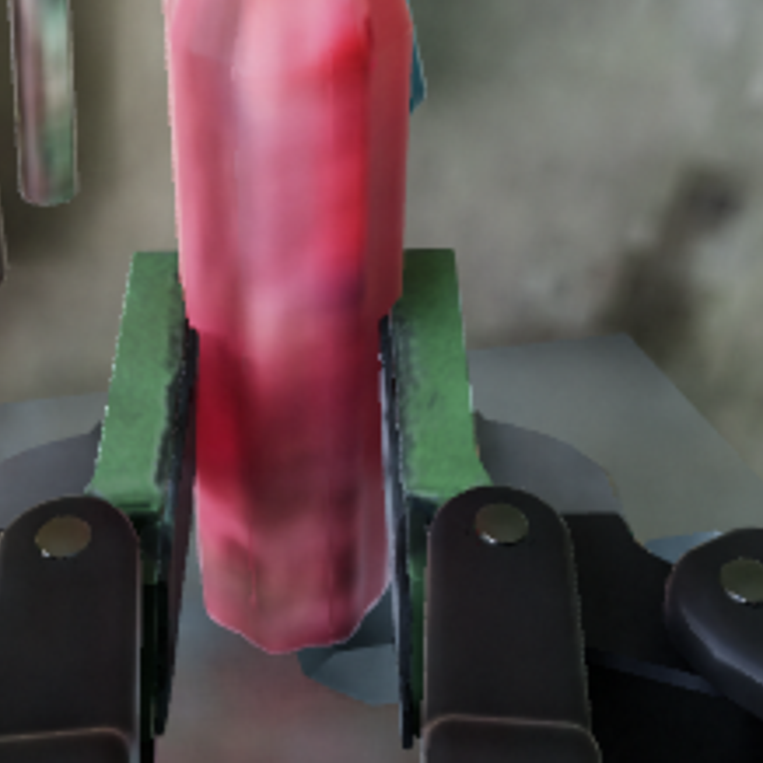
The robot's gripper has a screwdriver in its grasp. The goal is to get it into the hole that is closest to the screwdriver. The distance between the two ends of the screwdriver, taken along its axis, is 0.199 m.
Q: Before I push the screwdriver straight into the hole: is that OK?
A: Not yet. Swing the screwdriver's tail end 17° away from the camera, pivoting on its leading end. Shift the screwdriver 11.8 mm right. Then guide it straight in.
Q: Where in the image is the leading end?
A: (294, 581)
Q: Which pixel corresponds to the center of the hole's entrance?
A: (390, 635)
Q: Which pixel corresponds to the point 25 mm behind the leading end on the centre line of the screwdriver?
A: (290, 435)
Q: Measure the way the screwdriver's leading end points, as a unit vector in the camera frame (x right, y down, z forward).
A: [0.01, 0.86, 0.51]
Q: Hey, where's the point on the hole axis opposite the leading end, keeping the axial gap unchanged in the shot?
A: (389, 580)
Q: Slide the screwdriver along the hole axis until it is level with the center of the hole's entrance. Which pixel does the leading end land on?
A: (296, 636)
